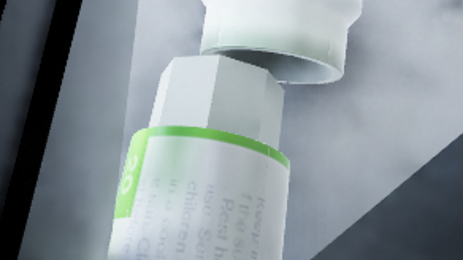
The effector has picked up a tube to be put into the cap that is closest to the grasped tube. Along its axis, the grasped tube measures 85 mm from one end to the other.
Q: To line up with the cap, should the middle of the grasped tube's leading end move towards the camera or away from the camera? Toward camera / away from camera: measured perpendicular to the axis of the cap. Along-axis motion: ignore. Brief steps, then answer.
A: Leading end at (222, 82), cap at (270, 67)
Gap along the axis ≈ 5.0 mm
Pushed straight in, it lands at (226, 57)
Its miss has a component of 3.4 px towards the camera
Scale that way ≈ 1.11 px/mm
Offset = 3.4 / 1.11 = 3.1 mm
So: Away
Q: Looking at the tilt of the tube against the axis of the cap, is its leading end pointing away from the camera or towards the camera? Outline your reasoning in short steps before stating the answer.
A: If it were straight, the tube would be seen about 80° from end-on
It's seen about 67° from end-on
Its back end leans 80 - 67 = 13° towards the camera, so its leading end points away from the camera
So: Away
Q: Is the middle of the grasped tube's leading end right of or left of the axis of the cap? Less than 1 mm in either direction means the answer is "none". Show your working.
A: Leading end at (222, 82), cap at (270, 67)
Gap along the axis ≈ 5.0 mm
Pushed straight in, it lands at (226, 57)
Its miss has a component of 44.8 px left
Scale that way ≈ 5.04 px/mm
Offset = 44.8 / 5.04 = 8.9 mm
So: Left
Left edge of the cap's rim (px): (207, 57)
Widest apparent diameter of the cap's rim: 126 px
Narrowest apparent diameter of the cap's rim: 27 px
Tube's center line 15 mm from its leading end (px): (209, 160)
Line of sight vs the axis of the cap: 78°
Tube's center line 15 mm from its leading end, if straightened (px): (209, 163)
